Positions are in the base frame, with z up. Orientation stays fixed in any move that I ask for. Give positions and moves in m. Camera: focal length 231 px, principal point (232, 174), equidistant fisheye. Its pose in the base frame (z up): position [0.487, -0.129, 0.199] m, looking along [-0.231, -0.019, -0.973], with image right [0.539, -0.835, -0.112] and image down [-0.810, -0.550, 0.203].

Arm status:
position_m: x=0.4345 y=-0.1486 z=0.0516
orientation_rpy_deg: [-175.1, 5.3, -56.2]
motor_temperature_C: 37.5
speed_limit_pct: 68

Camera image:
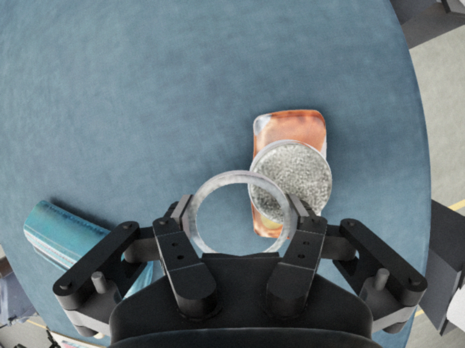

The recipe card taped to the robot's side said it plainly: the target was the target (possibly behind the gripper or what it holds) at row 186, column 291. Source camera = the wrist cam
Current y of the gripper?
-0.1486 m
